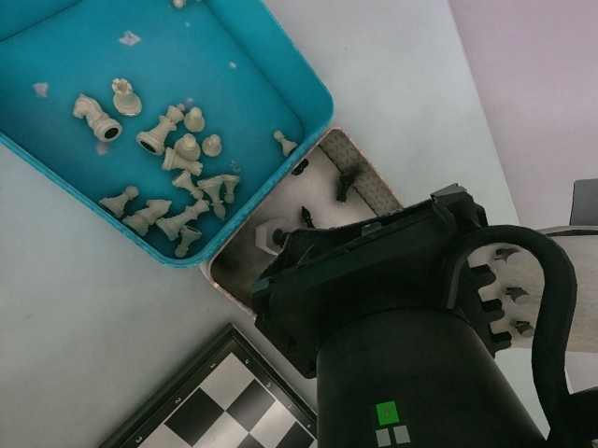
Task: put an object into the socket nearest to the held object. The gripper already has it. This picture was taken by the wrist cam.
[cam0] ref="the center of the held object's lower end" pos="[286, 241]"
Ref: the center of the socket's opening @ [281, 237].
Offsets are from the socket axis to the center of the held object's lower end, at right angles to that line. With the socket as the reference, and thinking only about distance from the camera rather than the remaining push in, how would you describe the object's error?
Further from the camera than the target
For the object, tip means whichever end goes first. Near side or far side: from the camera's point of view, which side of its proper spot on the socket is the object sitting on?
Far side
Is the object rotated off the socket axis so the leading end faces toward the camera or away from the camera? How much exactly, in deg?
Can't tell exactly from this view: probably between 32° toward and 1° away. A closer look or another angle would help.
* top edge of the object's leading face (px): [287, 231]
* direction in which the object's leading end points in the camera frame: [-0.50, 0.04, 0.86]
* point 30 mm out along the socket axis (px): [297, 237]
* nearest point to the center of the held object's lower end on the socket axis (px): [282, 237]
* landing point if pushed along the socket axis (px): [286, 241]
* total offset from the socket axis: 5.6 mm
